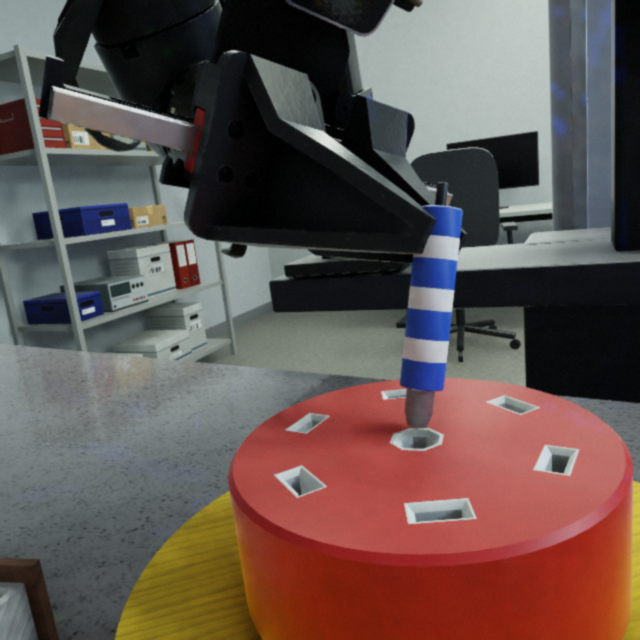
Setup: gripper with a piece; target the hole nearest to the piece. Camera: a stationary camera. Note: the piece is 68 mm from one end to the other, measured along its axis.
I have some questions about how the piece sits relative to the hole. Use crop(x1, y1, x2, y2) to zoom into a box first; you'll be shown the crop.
crop(340, 290, 520, 470)
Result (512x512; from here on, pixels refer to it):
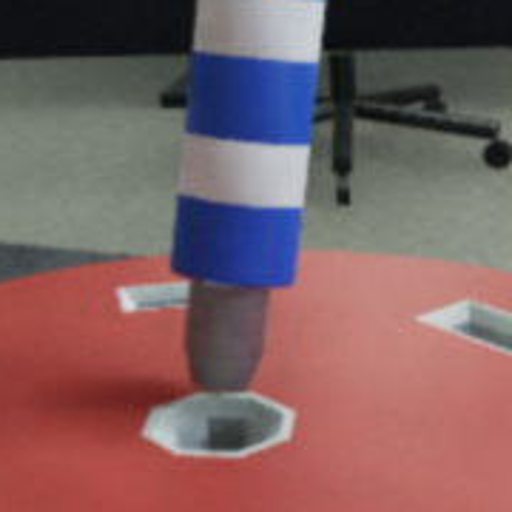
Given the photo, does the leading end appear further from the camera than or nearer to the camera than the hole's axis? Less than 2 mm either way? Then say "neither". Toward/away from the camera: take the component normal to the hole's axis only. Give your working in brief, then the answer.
Leading end at (219, 386), hole at (218, 423)
Gap along the axis ≈ 1.7 mm
Pushed straight in, it lands at (220, 402)
Its miss has a component of 21.2 px further from the camera
Scale that way ≈ 4.34 px/mm
Offset = 21.2 / 4.34 = 4.9 mm
Answer: Further
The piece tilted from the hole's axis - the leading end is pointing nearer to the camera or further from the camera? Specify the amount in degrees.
10 degrees nearer
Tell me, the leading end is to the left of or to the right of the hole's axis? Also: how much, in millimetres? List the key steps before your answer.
Leading end at (219, 386), hole at (218, 423)
Gap along the axis ≈ 1.7 mm
Pushed straight in, it lands at (220, 402)
Its miss has a component of 3.9 px to the right
Scale that way ≈ 10.32 px/mm
Offset = 3.9 / 10.32 = 0.4 mm
Answer: 0.4 mm right
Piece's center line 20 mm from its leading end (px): (240, 187)
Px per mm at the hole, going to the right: 10.5
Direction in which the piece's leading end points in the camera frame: [-0.09, 0.99, 0.06]
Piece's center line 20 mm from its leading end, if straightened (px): (204, 194)
